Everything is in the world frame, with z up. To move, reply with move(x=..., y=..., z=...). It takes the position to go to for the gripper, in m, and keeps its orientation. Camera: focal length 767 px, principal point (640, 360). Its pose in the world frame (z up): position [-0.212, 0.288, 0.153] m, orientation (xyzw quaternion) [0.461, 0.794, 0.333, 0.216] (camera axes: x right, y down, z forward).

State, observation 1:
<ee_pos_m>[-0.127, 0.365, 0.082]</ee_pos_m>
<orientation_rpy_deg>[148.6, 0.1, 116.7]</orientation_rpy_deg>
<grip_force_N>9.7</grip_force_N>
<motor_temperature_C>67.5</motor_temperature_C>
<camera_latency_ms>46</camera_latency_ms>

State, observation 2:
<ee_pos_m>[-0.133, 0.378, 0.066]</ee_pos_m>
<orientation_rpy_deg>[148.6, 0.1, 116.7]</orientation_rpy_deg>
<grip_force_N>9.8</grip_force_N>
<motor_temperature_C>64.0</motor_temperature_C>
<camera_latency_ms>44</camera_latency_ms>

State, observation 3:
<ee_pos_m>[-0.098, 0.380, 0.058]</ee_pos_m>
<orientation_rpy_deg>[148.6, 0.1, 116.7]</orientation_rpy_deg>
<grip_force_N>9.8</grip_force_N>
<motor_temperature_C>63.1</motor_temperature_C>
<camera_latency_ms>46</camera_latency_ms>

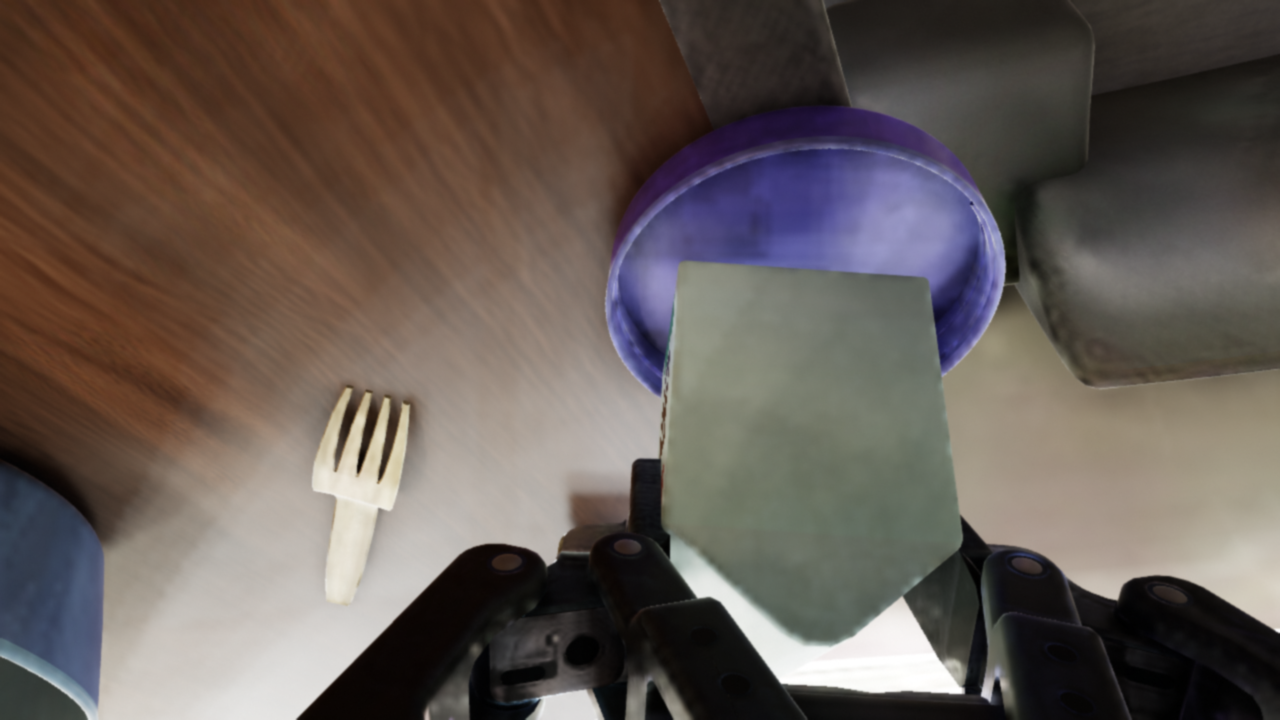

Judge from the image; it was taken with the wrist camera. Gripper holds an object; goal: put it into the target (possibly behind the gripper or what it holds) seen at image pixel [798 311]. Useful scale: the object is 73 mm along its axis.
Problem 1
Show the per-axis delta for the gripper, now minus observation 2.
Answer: [0.035, 0.002, -0.008]
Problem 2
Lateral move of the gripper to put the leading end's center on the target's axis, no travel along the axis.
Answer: move(x=-0.098, y=0.386, z=0.058)
